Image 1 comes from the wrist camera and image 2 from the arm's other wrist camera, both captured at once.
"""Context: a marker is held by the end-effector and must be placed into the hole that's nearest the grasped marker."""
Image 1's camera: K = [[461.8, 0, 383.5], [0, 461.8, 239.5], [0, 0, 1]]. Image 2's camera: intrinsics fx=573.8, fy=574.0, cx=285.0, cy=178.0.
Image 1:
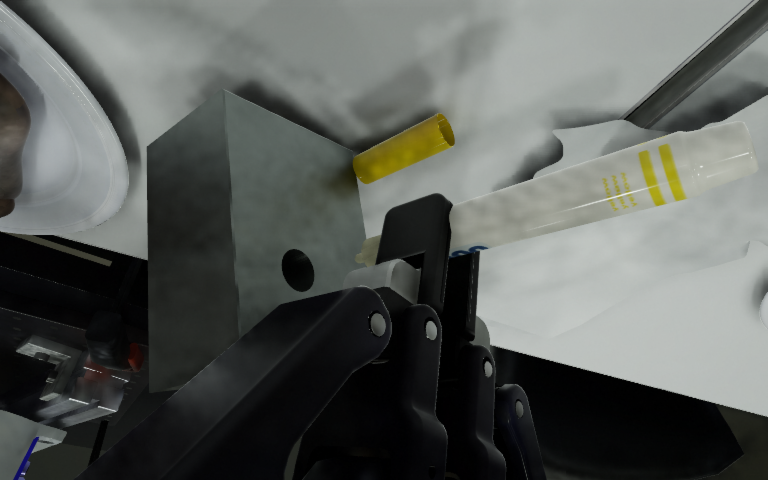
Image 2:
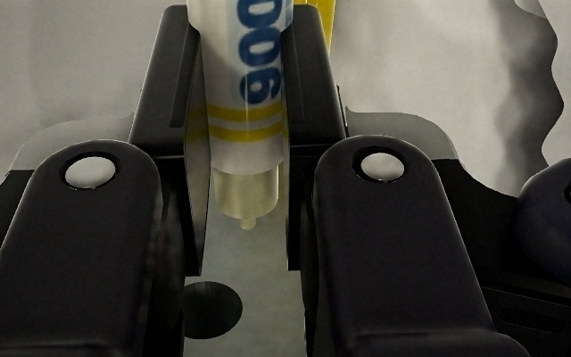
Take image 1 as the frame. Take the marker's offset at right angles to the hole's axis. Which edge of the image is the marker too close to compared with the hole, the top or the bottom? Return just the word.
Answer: bottom
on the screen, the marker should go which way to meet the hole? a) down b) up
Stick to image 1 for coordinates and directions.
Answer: b
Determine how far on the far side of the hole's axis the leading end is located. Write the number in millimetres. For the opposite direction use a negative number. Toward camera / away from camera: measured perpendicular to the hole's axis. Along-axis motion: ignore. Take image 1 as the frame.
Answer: 8.9
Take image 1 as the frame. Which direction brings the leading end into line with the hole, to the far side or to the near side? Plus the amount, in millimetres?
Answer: 8.9 mm to the near side
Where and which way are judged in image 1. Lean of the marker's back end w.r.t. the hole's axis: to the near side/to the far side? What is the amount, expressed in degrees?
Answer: 5° to the near side
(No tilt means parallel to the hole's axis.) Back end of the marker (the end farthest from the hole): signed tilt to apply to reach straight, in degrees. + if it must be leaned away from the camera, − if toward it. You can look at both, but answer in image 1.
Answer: 5°
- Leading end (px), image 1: (355,259)
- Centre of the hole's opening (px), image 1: (298,270)
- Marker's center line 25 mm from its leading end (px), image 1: (413,242)
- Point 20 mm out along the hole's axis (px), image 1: (340,254)
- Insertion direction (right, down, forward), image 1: [-0.80, 0.30, 0.52]
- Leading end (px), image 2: (247,227)
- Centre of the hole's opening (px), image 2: (204,308)
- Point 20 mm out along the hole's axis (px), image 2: (199,234)
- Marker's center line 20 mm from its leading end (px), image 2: (245,144)
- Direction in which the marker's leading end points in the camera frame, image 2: [-0.02, 0.77, 0.64]
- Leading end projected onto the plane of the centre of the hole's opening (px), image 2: (247,296)
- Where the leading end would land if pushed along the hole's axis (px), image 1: (317,273)
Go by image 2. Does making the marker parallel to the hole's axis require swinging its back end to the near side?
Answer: No
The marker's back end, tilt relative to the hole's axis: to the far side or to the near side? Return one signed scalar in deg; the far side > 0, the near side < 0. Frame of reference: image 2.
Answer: -5
